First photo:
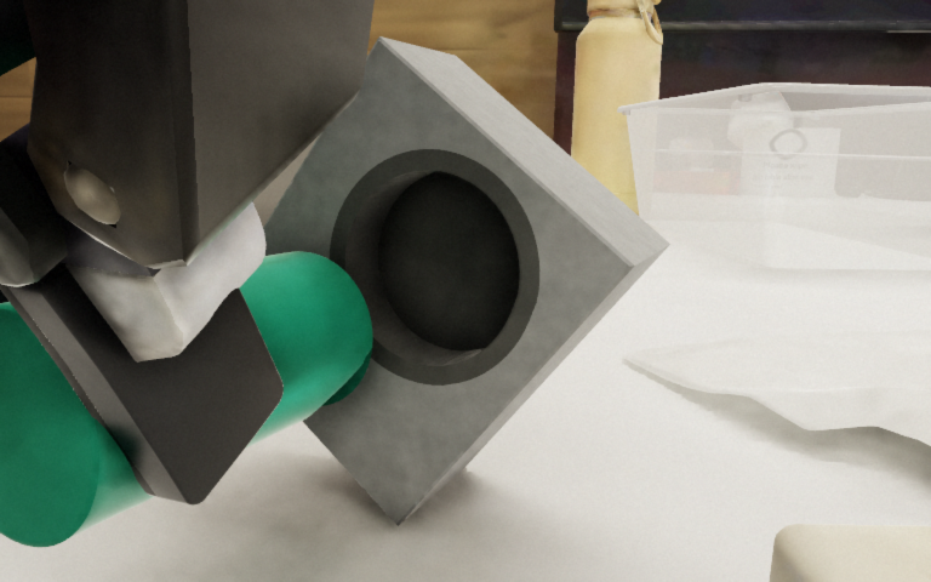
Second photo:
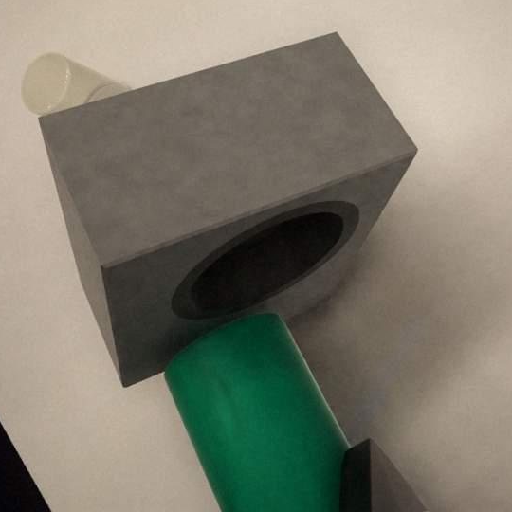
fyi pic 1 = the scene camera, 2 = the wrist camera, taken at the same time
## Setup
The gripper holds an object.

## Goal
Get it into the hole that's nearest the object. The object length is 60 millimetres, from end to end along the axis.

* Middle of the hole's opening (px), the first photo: (427, 270)
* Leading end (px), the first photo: (307, 330)
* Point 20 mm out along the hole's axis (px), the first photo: (368, 288)
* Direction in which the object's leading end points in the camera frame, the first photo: [0.42, -0.15, 0.89]
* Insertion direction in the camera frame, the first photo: [0.43, -0.17, 0.89]
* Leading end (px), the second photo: (223, 345)
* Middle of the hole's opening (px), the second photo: (267, 265)
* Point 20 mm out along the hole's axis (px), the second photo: (313, 349)
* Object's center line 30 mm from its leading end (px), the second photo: (281, 466)
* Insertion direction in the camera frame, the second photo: [-0.44, -0.82, 0.37]
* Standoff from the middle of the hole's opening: 6 mm
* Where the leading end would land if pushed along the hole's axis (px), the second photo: (213, 325)
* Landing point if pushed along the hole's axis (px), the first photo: (324, 324)
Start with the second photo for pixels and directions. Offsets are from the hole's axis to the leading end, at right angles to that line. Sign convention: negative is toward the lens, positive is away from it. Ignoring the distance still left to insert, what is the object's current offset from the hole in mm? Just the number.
21
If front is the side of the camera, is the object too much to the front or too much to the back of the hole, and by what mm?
Too much to the back, 21 mm.
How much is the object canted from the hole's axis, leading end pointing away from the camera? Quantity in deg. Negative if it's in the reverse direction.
1
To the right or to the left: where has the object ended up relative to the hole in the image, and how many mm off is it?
To the left, 17 mm
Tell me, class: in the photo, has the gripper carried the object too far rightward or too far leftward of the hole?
It has carried it too far leftward.
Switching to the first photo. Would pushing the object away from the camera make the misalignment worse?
Yes
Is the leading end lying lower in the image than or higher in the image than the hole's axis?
Lower
